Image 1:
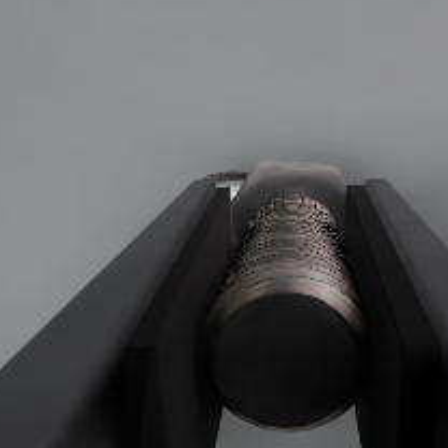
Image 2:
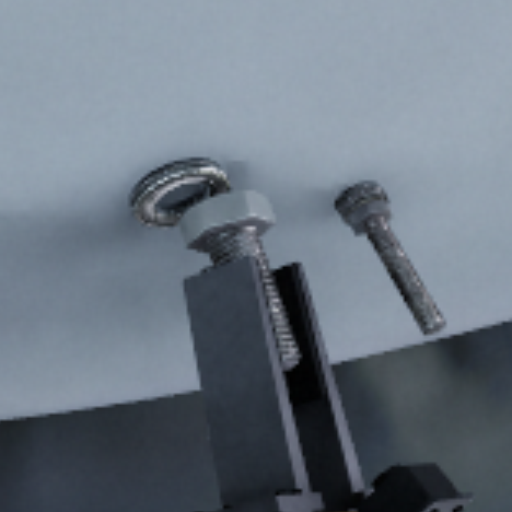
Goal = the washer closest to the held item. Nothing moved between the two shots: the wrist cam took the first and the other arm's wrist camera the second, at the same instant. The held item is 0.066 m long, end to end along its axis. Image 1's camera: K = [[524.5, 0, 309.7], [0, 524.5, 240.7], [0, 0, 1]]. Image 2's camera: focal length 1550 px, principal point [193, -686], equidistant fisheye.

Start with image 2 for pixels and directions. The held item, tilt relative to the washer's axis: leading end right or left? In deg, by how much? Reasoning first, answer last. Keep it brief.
Leading end at [222, 207]
10 mm back along its center line: [229, 231]
If it were straight, that would be at [232, 228]
The difference has a component of 3.5 px left
At about 2.79 px/mm, that's 3.5 / 2.79 = 1.3 mm
Its tail end leans asin(1.3 / 10) = 7° that way, so its leading end points right
Final answer: Right, 7 degrees
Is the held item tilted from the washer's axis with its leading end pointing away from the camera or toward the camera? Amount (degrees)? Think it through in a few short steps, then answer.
If it were straight, the held item would be seen about 61° from end-on
It's seen about 69° from end-on
Its tail end leans 69 - 61 = 8° away from the camera, so its leading end points toward the camera
Final answer: Toward, 8 degrees
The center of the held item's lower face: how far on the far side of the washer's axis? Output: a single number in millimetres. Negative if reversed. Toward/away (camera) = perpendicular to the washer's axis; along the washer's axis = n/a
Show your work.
Image 2: leading end at [222, 207], washer at [182, 200]
Image 1: leading end at [293, 227], washer at [232, 248]
Let g be the gap along the axis, d the offset away from image 2's camera, and s the offset to the right in image 2
s ≈ 11.5 mm
In image 2 it looks 8.5 mm out along the axis: 0.86 g + 0.5 d - 0.01 s = 8.5
In image 1 it looks -14.3 mm out along the axis: 0.21 g - 0.64 d - 0.74 s = -14.3
Solving: g = 4.0 mm, d = 10.4 mm
Final answer: 10.4
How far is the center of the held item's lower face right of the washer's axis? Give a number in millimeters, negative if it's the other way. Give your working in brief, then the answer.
Leading end at [222, 207], washer at [182, 200]
Gap along the axis ≈ 3.8 mm
Pushed straight on, it lands at [218, 199]
Its miss has a component of 31.8 px right
Scale that way ≈ 2.77 px/mm
Offset = 31.8 / 2.77 = 11.5 mm
Final answer: 11.5
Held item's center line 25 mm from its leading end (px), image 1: [291, 257]
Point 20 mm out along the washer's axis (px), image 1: [212, 255]
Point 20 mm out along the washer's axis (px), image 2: [203, 242]
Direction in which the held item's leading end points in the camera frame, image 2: [-0.27, -0.56, 0.79]
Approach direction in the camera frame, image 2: [-0.36, -0.39, 0.85]
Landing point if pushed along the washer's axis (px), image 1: [294, 227]
